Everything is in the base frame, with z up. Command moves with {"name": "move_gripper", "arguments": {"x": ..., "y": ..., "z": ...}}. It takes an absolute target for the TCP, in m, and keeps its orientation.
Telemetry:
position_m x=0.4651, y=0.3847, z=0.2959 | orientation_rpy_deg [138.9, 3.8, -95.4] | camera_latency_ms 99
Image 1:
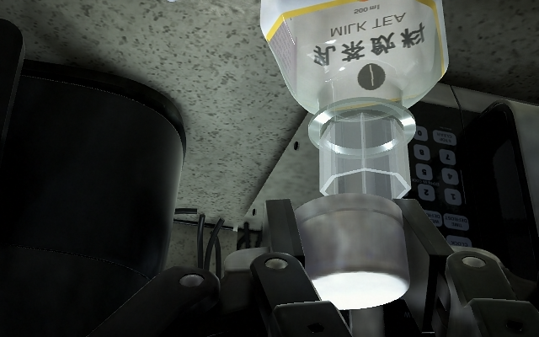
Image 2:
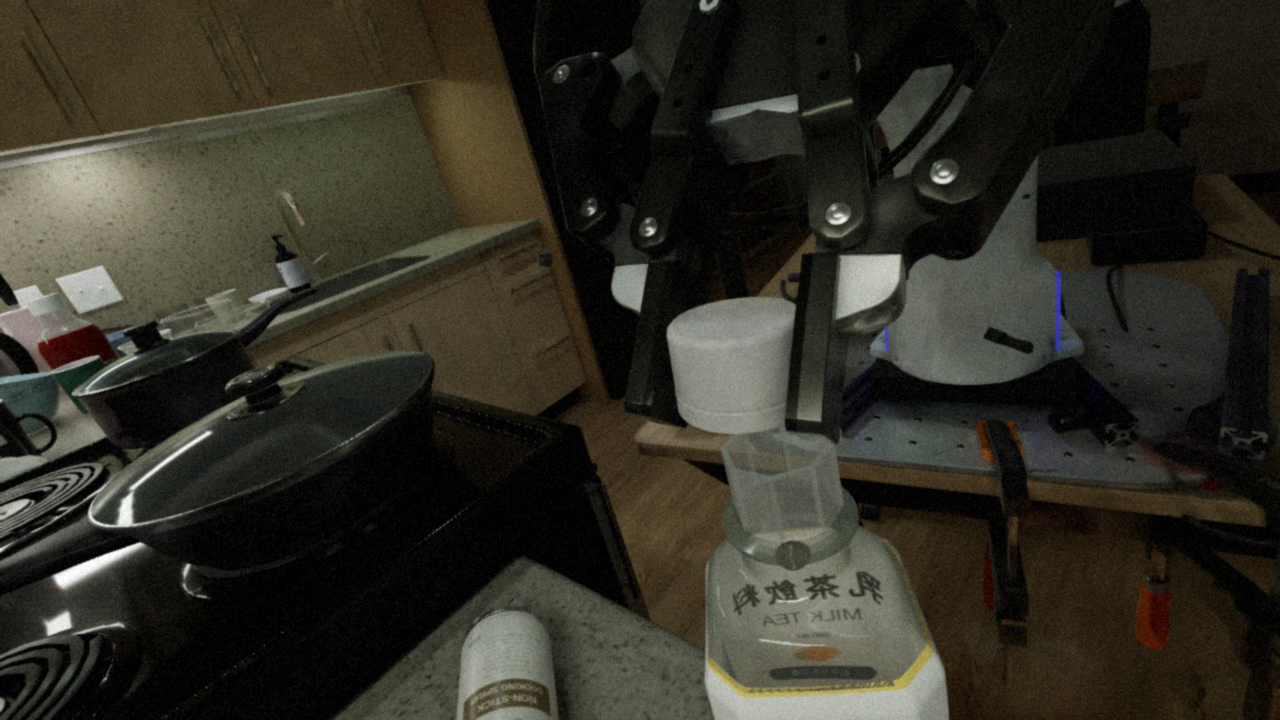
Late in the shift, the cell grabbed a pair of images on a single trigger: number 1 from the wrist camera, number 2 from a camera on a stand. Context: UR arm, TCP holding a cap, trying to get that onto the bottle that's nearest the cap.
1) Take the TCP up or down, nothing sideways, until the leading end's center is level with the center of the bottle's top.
{"name": "move_gripper", "arguments": {"x": 0.4651, "y": 0.3847, "z": 0.2856}}
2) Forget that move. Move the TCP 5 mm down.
{"name": "move_gripper", "arguments": {"x": 0.4651, "y": 0.3847, "z": 0.2909}}
